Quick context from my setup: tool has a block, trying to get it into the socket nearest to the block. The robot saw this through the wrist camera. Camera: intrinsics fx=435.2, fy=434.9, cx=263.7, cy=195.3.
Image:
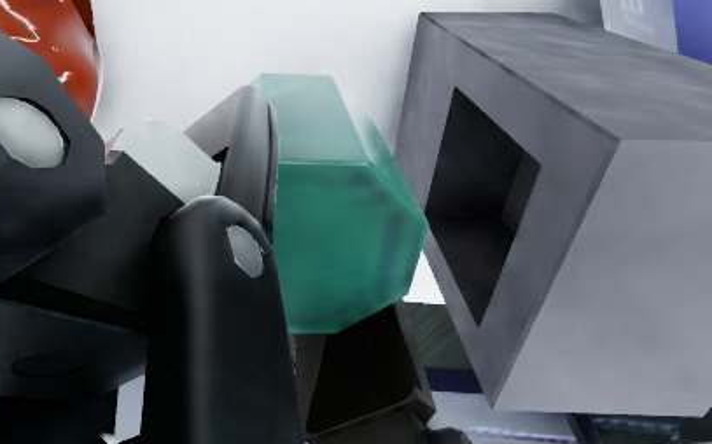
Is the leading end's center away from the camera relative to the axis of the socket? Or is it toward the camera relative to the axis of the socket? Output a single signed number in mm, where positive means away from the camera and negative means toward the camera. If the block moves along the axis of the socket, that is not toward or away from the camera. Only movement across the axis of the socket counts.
-13.7
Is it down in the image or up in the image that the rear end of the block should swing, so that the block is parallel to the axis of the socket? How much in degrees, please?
0°
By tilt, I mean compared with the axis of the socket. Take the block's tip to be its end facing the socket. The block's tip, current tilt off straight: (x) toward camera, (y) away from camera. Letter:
y
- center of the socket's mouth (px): [466, 197]
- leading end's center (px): [388, 195]
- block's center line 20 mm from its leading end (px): [290, 193]
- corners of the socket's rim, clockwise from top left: [454, 84], [542, 165], [479, 330], [423, 215]
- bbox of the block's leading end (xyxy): [362, 114, 433, 301]
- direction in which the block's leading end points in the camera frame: [1.00, 0.02, 0.03]
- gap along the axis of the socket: 21.4 mm
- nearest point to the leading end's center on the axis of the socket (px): [373, 195]
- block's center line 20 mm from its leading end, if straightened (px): [290, 193]
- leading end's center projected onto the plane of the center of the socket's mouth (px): [495, 197]
